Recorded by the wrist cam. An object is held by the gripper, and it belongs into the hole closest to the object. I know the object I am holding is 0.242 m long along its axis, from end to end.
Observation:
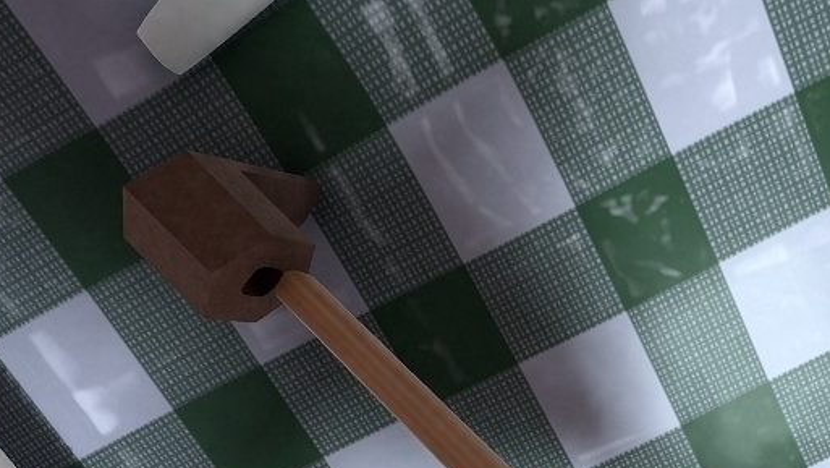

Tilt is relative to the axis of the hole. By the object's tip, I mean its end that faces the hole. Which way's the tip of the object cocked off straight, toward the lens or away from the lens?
Away
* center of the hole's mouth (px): (262, 282)
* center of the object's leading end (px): (292, 283)
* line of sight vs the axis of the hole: 58.6 degrees
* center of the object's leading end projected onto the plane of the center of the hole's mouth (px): (277, 269)
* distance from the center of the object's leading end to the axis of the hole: 3.4 mm
